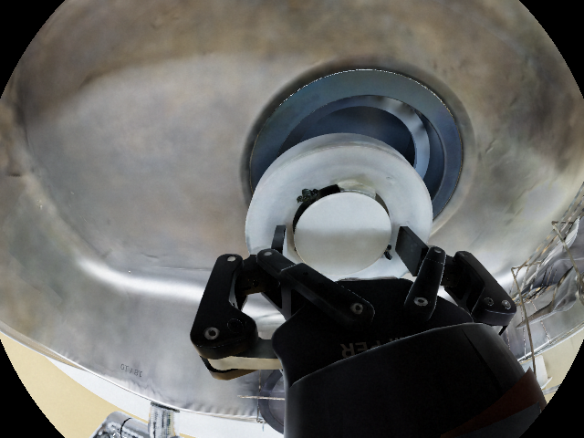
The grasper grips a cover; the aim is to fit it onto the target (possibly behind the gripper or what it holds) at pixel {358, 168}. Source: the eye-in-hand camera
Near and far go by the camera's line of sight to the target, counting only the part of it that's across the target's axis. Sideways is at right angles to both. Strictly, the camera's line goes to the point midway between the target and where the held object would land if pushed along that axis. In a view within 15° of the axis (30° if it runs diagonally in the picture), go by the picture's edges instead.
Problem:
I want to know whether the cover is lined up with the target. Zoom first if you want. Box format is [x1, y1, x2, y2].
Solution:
[160, 0, 500, 340]
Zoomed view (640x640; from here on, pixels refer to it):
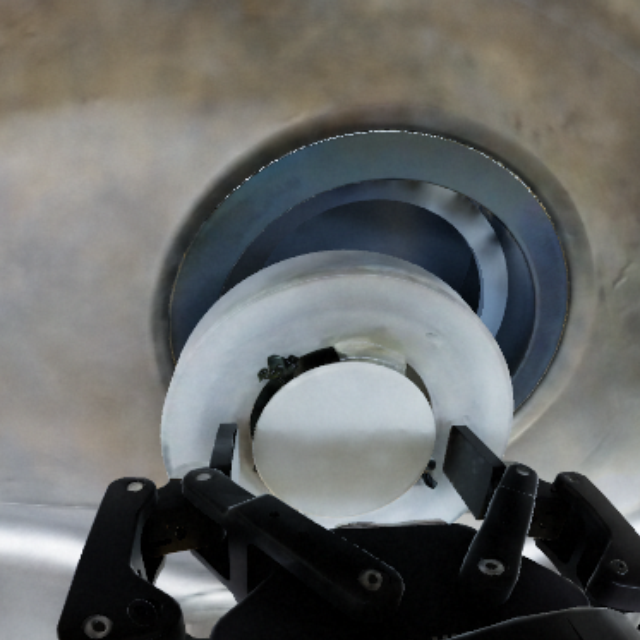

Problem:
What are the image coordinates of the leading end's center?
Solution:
[342, 423]

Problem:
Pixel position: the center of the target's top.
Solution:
[373, 316]

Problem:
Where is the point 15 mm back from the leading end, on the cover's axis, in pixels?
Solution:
[348, 443]

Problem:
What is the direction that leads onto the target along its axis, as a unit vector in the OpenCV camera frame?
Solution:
[0.02, -0.72, 0.70]

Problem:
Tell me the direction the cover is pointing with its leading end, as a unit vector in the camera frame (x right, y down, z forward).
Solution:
[0.03, -0.50, 0.86]

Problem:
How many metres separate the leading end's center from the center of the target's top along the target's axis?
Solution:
0.0516 m

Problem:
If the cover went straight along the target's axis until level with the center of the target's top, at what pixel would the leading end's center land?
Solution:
[327, 348]

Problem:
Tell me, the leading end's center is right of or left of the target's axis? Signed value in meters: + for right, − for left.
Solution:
-0.0268

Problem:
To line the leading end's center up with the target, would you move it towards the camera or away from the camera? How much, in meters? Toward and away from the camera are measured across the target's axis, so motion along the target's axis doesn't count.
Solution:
0.0114 m towards

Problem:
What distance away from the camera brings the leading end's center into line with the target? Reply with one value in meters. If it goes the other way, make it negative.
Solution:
-0.0114

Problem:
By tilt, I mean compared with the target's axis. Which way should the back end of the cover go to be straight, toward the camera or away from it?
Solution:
Away from the camera, by 15°.

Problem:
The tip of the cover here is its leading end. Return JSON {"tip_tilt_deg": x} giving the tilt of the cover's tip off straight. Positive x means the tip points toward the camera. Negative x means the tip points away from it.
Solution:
{"tip_tilt_deg": -15}

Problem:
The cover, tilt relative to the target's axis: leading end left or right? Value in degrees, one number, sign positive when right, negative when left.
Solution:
-5

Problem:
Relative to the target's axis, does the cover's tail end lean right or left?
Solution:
right
